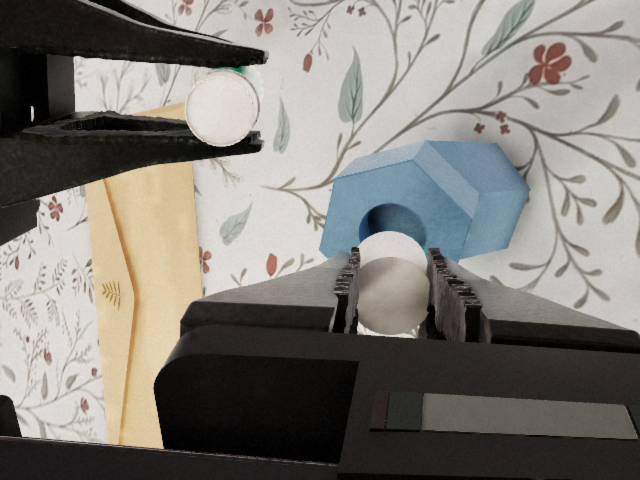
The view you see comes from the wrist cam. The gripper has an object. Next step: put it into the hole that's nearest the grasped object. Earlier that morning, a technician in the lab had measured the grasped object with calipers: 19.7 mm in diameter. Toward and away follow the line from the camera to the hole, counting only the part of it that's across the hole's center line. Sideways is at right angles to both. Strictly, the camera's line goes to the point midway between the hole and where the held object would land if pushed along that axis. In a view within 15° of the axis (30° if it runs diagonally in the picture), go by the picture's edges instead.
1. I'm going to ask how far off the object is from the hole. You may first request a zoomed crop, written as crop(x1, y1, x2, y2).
crop(320, 160, 500, 340)
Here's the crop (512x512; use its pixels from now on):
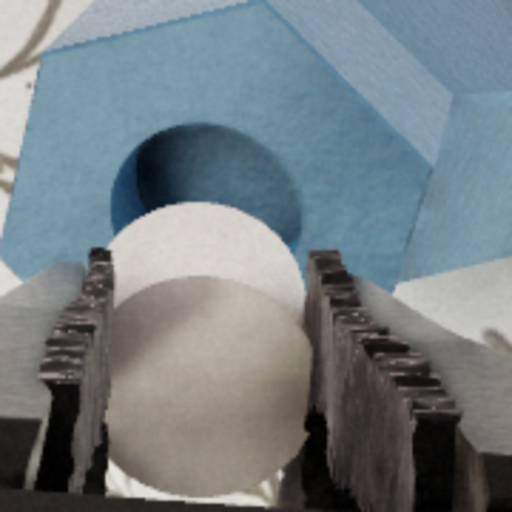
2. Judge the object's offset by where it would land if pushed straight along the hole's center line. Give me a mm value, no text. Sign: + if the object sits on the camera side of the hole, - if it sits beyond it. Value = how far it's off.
3.8
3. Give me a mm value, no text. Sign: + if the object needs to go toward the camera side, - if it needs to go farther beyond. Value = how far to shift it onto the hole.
-3.8
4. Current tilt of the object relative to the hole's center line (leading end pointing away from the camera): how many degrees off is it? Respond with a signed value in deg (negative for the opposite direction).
8
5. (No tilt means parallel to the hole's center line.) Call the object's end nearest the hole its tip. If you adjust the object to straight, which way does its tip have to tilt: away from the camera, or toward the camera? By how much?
Toward the camera, 8 degrees
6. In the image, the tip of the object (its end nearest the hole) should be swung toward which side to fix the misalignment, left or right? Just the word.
right
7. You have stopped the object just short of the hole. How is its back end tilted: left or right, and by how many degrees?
Right, 9°
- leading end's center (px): (196, 305)
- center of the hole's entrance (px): (204, 215)
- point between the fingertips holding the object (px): (200, 348)
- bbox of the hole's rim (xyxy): [110, 123, 301, 305]
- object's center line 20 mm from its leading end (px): (199, 387)
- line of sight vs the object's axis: 20°
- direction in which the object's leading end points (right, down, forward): [0.09, -0.30, 0.95]
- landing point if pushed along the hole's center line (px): (249, 202)
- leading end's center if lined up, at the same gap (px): (146, 319)
